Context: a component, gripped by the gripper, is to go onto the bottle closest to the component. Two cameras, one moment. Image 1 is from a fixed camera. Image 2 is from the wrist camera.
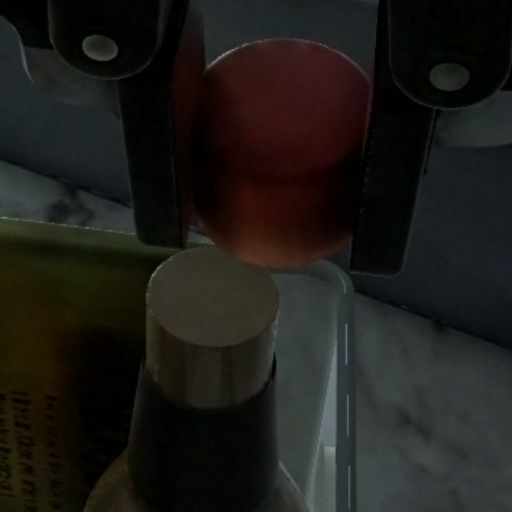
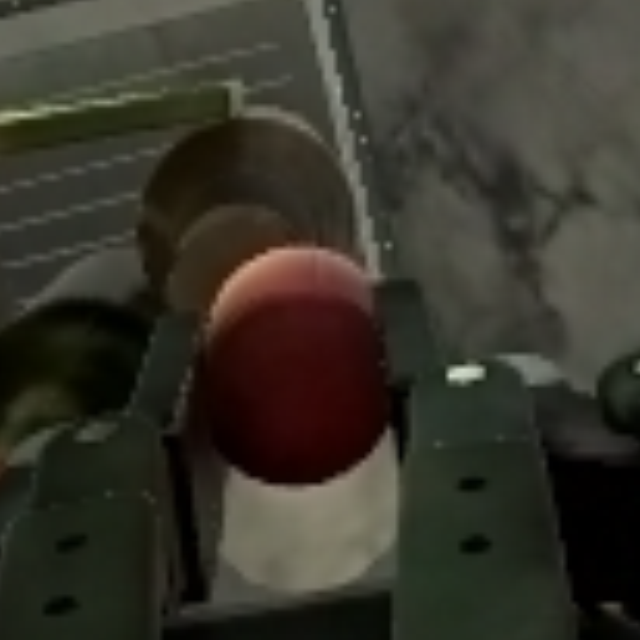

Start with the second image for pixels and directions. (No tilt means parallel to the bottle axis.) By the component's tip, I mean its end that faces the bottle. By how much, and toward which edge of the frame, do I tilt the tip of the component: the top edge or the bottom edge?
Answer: 9° toward the bottom edge
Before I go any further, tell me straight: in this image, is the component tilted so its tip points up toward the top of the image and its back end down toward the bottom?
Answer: Yes
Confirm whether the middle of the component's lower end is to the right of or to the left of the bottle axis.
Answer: right
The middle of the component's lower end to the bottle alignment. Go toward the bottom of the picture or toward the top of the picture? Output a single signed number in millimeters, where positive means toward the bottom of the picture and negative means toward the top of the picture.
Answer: -2
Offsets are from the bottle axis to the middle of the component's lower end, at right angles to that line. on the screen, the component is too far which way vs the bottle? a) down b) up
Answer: a
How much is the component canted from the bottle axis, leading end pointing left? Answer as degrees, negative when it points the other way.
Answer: +1
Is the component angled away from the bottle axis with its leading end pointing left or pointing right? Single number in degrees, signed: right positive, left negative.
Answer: -1
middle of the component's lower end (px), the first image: [279, 193]
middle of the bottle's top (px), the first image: [213, 294]
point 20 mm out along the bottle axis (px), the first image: [217, 208]
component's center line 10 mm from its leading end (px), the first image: [282, 150]
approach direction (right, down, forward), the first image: [0.06, 0.68, 0.73]
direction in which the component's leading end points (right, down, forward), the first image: [0.11, 0.57, 0.82]
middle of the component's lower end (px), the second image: [298, 335]
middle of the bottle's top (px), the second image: [237, 286]
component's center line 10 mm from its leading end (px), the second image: [299, 363]
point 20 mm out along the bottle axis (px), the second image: [232, 309]
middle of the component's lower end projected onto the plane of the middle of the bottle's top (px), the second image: [296, 299]
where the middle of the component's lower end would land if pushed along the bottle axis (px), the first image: [266, 319]
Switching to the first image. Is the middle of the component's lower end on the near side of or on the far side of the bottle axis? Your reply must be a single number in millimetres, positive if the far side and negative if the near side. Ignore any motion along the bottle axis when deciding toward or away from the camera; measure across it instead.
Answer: -4
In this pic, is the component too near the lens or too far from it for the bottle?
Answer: Too near
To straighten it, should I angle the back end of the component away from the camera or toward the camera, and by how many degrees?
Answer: Away from the camera, 9 degrees
